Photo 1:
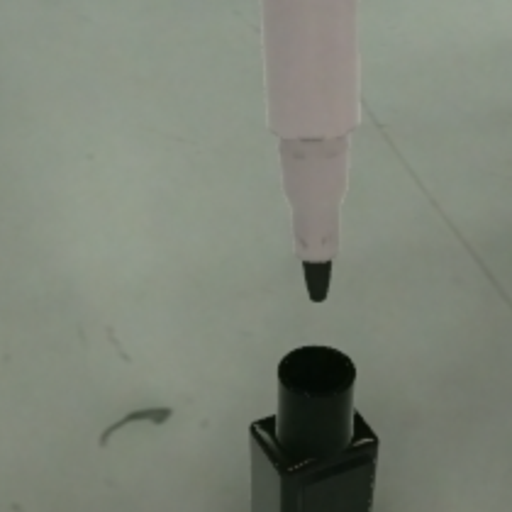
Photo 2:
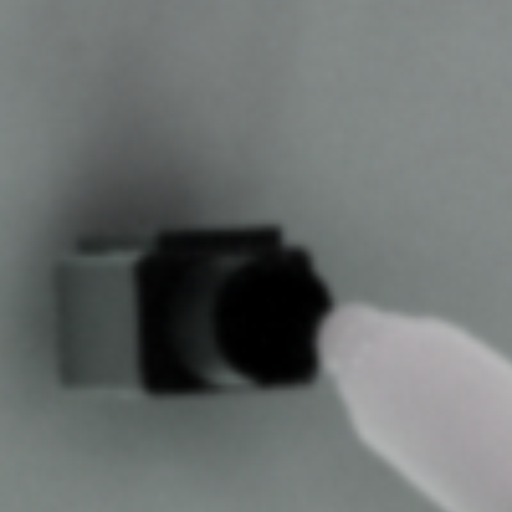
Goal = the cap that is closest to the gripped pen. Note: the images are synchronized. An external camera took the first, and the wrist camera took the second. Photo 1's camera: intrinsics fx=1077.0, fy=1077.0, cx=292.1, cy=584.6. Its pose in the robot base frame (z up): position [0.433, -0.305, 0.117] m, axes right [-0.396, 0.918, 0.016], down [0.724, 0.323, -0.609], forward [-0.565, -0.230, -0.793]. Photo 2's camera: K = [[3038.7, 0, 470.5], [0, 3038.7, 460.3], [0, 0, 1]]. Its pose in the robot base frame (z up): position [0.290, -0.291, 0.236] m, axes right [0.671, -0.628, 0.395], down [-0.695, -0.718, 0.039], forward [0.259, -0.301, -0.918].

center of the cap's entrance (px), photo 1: (316, 370)
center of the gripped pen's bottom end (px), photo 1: (318, 300)
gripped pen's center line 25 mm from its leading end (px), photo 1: (310, 49)
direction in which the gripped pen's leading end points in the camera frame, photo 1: [0.04, 0.77, 0.63]
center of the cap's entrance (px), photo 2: (274, 320)
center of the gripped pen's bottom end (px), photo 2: (326, 321)
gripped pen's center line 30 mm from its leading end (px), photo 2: (483, 439)
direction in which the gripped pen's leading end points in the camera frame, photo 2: [-0.35, -0.27, 0.90]
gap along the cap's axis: 9.9 mm
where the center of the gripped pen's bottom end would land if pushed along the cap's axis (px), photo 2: (277, 321)
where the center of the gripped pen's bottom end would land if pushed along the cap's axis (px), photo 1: (315, 370)

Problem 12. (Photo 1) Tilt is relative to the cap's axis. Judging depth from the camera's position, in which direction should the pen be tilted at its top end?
Toward the camera's position

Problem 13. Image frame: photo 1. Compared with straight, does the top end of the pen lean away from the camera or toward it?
away

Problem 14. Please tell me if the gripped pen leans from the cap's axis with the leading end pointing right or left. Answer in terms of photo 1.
right

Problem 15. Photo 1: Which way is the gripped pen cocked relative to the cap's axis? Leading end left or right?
right

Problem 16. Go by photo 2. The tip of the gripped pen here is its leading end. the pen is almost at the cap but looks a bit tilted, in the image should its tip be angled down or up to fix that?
its tip should be angled down.

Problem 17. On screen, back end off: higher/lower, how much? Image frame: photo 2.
Lower, 13°
